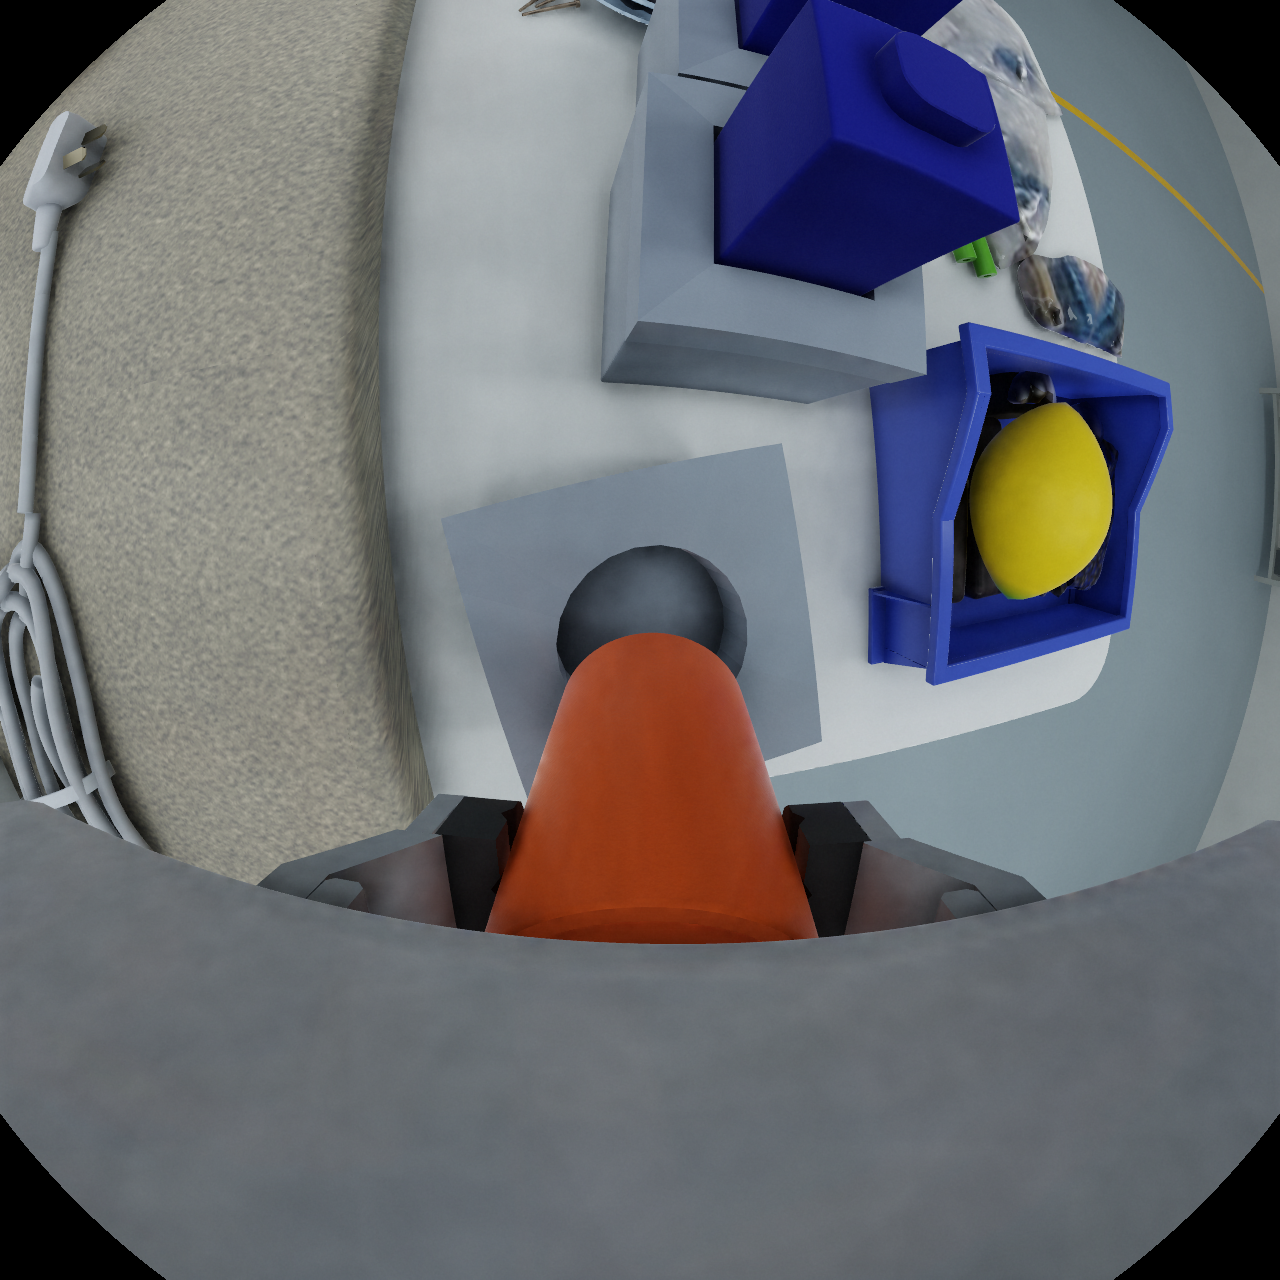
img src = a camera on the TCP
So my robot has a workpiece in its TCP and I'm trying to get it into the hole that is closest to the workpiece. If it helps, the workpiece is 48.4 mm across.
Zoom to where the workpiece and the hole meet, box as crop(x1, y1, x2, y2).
crop(380, 360, 1020, 1000)
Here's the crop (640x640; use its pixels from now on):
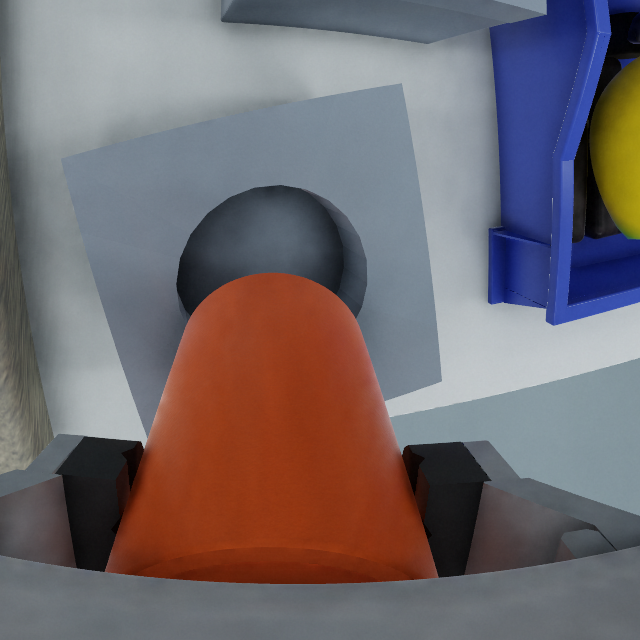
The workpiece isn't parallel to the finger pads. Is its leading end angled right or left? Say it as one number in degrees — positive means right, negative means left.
0
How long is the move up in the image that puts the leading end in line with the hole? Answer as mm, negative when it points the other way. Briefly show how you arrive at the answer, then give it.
Leading end at (272, 358), hole at (275, 283)
Gap along the axis ≈ 8.3 mm
Pushed straight in, it lands at (266, 347)
Its miss has a component of 62.9 px down in the image
Scale that way ≈ 3.49 px/mm
Offset = 62.9 / 3.49 = 18.0 mm
=> 18.0
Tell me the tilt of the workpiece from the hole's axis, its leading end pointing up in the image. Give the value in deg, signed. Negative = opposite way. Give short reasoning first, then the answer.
Leading end at (272, 358)
50 mm back along its center line: (271, 485)
If it were straight, that would be at (329, 463)
The difference has a component of 19.2 px down in the image
At about 4.39 px/mm, that's 19.2 / 4.39 = 4.4 mm
Its rear end leans asin(4.4 / 50) = 5° that way, so its leading end points up in the image
=> 5
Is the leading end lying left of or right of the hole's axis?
Left
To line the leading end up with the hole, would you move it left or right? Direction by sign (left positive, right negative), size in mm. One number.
-2.5
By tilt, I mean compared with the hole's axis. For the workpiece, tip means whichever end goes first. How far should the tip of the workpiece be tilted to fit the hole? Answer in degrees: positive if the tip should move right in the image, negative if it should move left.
-12°
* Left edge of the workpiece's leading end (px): (180, 356)
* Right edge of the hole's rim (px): (367, 279)
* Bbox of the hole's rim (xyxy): [177, 185, 367, 373]
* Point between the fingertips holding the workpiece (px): (272, 478)
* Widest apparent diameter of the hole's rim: 195 px
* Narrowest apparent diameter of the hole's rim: 182 px
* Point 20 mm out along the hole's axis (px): (293, 306)
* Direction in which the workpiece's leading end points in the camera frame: [0.02, -0.34, 0.94]
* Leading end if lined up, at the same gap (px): (282, 292)
